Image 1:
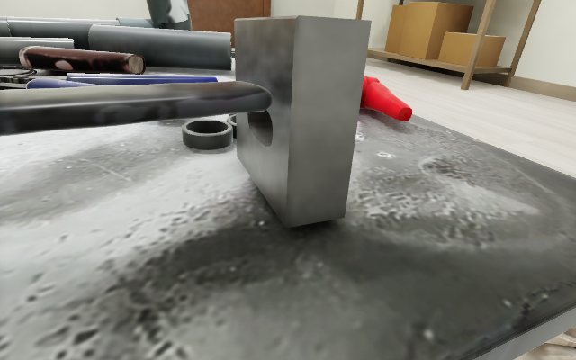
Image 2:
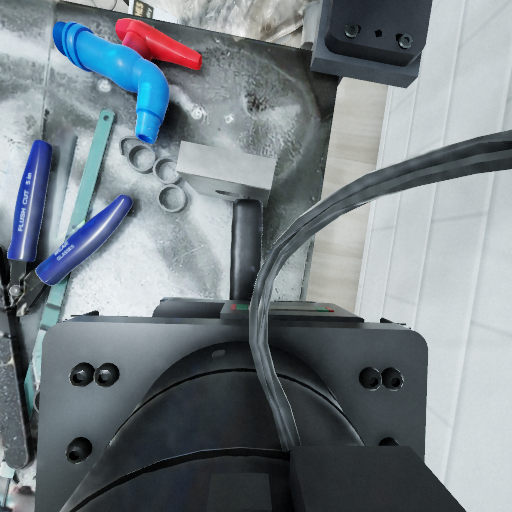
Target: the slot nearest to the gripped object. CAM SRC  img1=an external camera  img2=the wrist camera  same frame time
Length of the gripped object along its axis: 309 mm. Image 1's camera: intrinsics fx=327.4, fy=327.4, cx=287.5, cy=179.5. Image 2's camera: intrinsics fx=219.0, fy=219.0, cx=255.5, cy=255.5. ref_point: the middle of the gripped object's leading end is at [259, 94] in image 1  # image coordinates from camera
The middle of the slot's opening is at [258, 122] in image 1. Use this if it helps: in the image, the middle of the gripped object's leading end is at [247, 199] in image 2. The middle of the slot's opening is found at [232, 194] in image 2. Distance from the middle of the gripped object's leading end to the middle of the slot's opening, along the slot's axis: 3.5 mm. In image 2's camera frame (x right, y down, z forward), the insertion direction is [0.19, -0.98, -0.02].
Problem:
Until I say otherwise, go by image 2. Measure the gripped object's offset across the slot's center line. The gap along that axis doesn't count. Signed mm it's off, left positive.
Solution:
-10.7 mm
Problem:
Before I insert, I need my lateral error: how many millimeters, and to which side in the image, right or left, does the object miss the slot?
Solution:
10.7 mm, right
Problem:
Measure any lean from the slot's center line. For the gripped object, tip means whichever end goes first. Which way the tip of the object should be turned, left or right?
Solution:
It should be turned to the right.
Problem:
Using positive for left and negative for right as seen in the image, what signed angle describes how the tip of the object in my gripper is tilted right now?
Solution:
8.9°
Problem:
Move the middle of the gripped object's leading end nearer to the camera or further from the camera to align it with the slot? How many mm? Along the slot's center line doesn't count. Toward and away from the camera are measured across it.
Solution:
11.9 mm further
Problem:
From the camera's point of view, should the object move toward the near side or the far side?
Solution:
Toward the far side.
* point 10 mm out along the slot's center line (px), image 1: [226, 124]
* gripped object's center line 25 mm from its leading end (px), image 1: [158, 101]
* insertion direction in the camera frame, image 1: [0.93, -0.11, 0.35]
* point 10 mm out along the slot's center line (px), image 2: [230, 208]
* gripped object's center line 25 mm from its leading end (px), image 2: [246, 236]
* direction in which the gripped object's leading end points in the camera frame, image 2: [0.04, -1.00, -0.03]
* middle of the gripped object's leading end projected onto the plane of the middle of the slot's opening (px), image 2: [248, 194]
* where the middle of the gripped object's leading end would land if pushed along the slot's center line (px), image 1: [272, 94]
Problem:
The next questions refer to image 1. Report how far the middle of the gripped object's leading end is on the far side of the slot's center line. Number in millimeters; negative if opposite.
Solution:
-14.1
